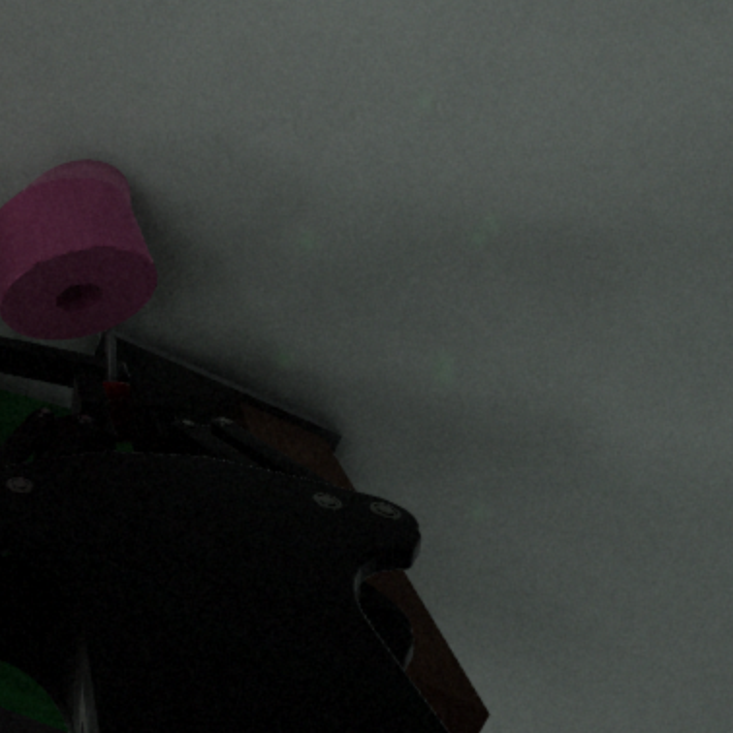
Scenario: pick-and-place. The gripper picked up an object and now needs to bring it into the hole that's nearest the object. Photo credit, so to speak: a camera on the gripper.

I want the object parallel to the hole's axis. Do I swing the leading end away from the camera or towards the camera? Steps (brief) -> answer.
If it were straight, the object would be seen about 62° from end-on
It's seen about 76° from end-on
Its back end leans 76 - 62 = 14° away from the camera, so its leading end points towards the camera
=> away
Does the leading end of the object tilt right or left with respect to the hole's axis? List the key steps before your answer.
Leading end at [109, 328]
20 mm back along its center line: [112, 394]
If it were straight, that would be at [128, 388]
The difference has a component of 17.3 px left
At about 3.32 px/mm, that's 17.3 / 3.32 = 5.2 mm
Its back end leans asin(5.2 / 20) = 15° that way, so its leading end points right
=> right
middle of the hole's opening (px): [79, 298]
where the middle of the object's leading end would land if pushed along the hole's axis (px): [98, 293]
